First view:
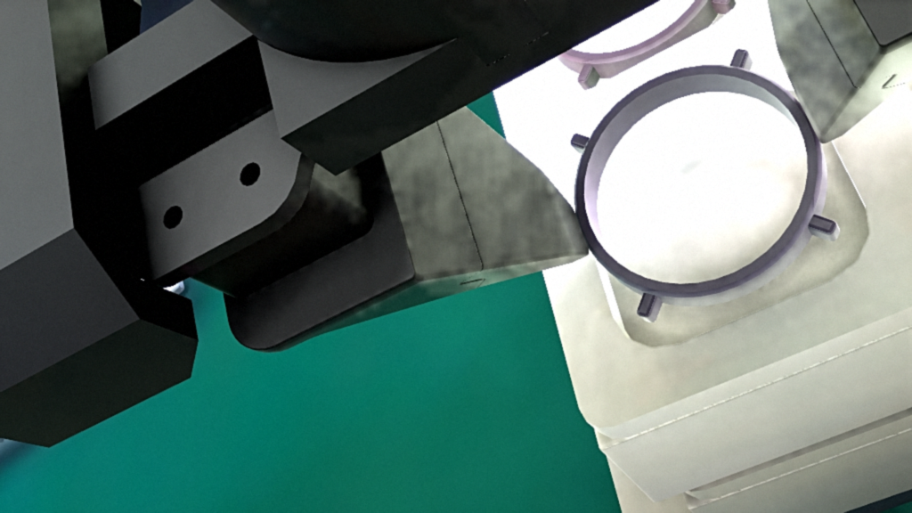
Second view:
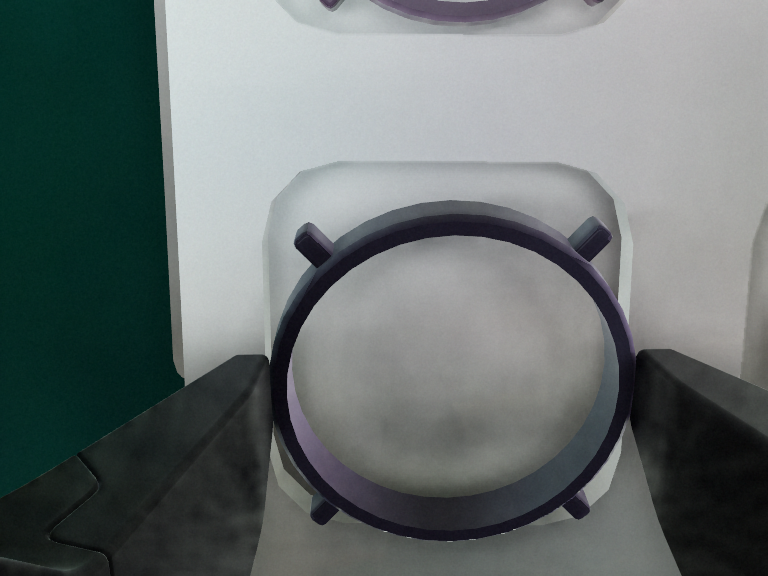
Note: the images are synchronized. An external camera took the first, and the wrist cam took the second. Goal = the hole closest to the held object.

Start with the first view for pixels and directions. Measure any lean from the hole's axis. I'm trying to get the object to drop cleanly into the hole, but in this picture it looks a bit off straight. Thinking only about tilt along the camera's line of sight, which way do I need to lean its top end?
Away from the camera

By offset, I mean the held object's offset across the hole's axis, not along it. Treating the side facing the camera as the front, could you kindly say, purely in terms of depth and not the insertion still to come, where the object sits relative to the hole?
In front of it

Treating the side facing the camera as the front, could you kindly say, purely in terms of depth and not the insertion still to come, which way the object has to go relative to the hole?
Toward the back
